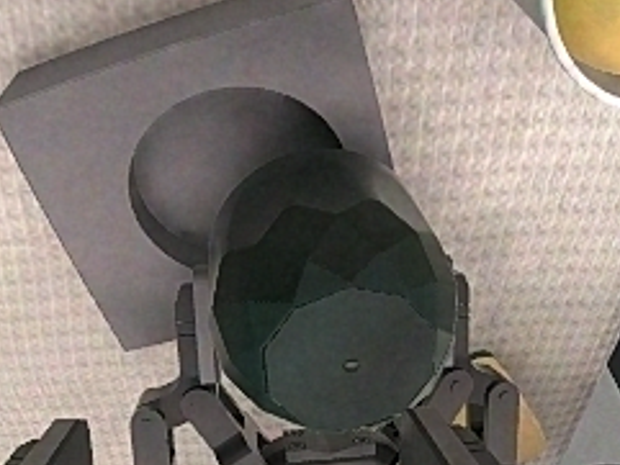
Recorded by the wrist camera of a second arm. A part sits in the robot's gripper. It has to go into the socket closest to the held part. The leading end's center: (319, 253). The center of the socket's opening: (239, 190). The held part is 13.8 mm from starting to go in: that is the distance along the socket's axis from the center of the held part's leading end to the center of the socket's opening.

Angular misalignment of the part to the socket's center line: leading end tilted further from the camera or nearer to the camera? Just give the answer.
further
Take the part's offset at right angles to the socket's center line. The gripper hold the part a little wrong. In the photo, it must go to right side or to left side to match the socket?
Left side
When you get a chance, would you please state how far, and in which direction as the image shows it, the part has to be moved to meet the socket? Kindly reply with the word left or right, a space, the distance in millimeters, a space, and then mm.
left 25 mm
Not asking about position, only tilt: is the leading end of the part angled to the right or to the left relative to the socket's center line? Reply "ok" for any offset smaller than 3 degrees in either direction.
ok
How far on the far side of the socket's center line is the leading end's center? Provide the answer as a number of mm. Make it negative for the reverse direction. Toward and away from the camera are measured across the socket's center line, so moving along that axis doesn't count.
20
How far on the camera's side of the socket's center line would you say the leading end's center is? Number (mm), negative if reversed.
-20
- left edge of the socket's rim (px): (130, 201)
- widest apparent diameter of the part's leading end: 219 px
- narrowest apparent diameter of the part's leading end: 195 px
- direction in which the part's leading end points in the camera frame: [-0.06, -0.40, 0.92]
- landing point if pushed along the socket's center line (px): (315, 230)
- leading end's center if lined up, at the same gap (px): (240, 212)
